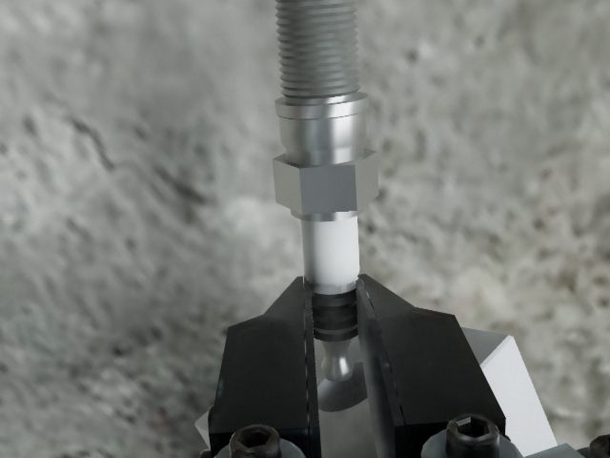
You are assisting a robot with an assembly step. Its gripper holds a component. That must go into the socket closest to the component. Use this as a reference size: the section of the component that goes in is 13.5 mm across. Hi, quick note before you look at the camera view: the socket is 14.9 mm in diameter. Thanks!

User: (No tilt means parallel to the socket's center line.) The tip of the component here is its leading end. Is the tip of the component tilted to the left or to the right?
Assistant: The tip is tilted to the left.

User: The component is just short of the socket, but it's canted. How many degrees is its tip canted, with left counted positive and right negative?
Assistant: +20.7°
